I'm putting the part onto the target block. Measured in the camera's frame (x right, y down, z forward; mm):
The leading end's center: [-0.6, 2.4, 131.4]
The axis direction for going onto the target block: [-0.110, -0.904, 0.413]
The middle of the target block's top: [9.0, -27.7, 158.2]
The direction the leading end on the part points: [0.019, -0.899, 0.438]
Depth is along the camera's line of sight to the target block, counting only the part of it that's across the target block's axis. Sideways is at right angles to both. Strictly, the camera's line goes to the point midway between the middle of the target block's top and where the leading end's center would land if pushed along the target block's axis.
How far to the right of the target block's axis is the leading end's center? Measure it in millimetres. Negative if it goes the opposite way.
-12.6
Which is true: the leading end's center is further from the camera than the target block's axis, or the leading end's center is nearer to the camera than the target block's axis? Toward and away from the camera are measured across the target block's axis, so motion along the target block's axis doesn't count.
nearer
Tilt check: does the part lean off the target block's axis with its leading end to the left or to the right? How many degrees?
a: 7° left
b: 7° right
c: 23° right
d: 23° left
b
